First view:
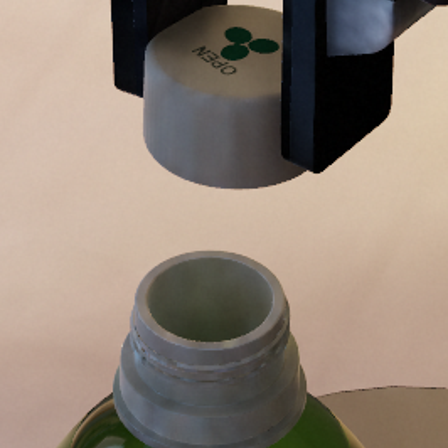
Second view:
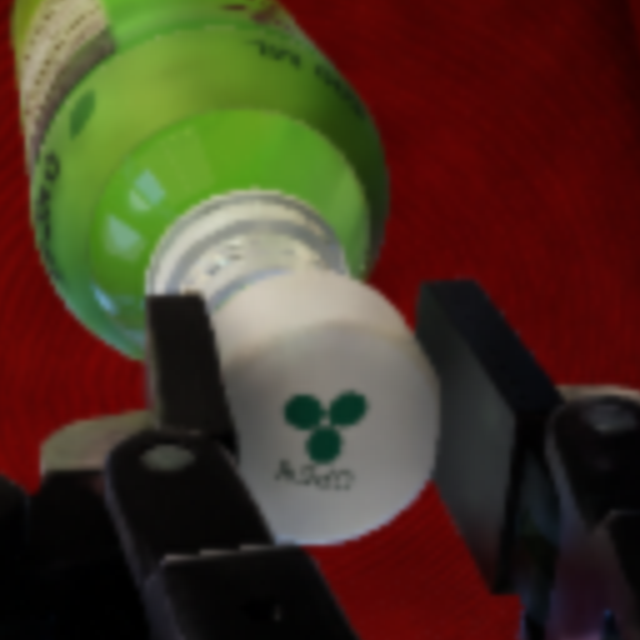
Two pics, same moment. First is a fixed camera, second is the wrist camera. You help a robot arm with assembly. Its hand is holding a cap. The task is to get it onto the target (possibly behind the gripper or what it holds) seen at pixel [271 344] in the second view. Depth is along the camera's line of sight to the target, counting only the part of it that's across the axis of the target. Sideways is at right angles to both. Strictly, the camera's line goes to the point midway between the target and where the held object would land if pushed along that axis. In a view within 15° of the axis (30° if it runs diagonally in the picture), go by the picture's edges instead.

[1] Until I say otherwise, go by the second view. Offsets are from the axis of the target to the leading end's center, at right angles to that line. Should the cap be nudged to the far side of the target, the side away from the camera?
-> Yes
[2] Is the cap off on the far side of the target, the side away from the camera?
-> No
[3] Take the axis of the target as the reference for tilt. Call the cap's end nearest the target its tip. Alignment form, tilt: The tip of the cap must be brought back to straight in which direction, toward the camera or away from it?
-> The tip must be brought back 6° toward the camera.
